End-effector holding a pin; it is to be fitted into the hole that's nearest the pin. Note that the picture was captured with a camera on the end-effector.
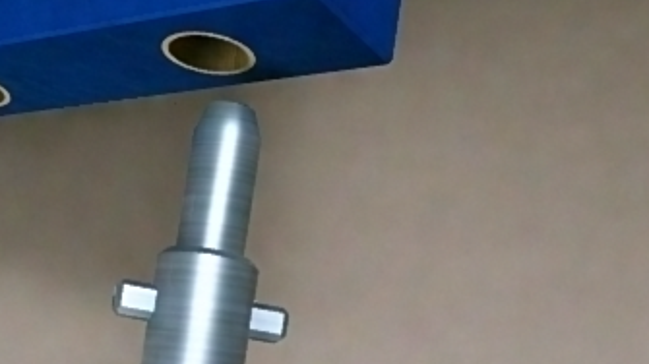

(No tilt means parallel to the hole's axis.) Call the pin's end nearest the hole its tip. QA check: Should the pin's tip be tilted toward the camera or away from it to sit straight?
The tip should be tilted 5° away from the camera.
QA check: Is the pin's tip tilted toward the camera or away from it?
The tip is tilted 5° toward the camera.
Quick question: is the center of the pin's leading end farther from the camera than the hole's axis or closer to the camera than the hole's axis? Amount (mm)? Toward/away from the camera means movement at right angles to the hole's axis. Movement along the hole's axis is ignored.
1.2 mm farther
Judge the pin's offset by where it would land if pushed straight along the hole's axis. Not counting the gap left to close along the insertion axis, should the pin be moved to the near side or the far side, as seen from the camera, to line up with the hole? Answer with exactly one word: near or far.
near
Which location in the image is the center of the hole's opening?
[208, 53]
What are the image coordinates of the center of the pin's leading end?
[231, 107]
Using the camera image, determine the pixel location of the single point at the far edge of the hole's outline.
[206, 70]
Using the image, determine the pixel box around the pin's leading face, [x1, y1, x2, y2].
[204, 97, 259, 116]
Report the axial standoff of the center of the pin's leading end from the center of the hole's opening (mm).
5.3
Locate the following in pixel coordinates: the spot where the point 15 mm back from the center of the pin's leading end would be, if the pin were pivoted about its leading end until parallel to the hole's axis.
[213, 233]
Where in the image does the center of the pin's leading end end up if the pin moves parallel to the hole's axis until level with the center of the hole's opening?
[238, 63]
